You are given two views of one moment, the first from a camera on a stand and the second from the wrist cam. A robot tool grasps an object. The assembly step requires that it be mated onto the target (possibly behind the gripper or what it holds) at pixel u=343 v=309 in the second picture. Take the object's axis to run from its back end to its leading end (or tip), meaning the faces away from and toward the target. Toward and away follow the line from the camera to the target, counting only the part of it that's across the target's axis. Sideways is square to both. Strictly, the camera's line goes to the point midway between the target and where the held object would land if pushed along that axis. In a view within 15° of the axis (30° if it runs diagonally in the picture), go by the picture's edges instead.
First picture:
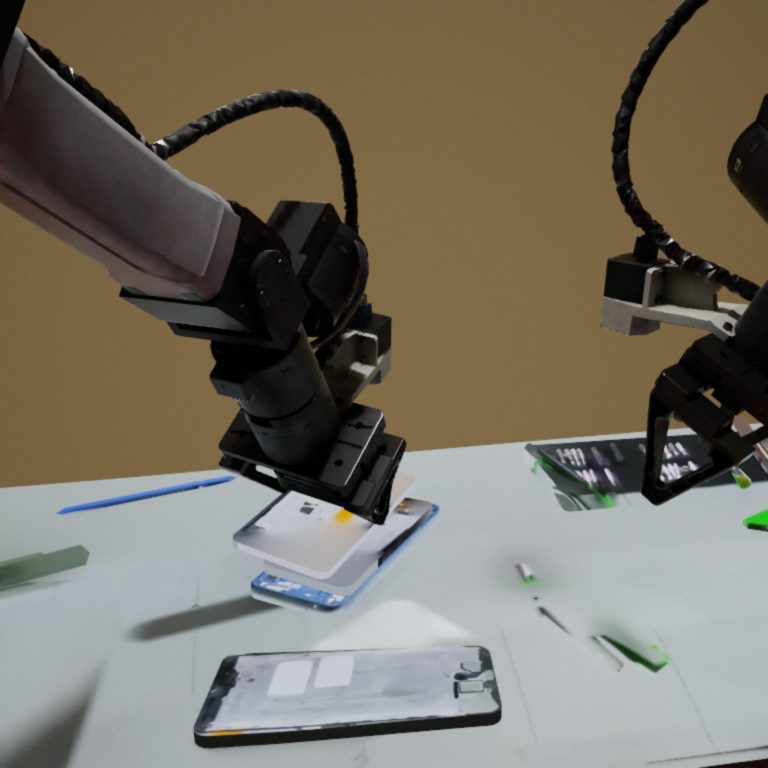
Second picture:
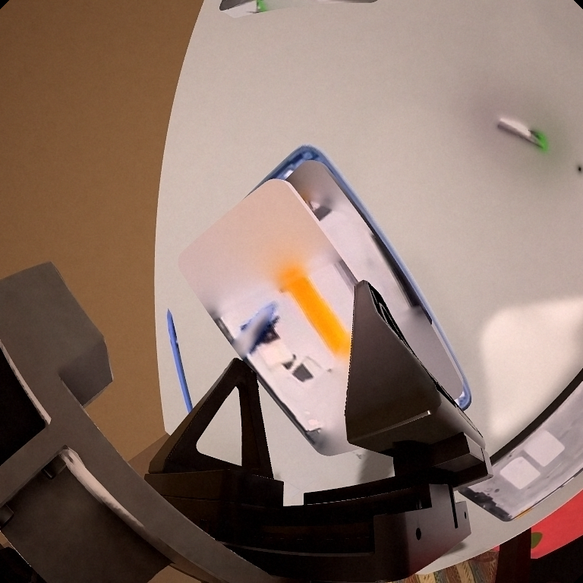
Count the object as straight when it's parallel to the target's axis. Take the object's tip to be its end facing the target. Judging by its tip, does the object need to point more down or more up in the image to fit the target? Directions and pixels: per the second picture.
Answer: down
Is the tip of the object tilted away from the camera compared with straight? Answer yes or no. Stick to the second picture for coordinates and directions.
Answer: yes
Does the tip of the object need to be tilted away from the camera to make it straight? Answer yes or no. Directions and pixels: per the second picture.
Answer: no
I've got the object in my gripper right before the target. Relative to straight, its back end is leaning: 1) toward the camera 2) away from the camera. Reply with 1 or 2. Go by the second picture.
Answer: 1
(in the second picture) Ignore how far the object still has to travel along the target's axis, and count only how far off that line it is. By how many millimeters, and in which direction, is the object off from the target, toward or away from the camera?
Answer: 17.8 mm away from the camera
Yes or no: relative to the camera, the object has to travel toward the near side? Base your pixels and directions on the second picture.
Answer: Yes
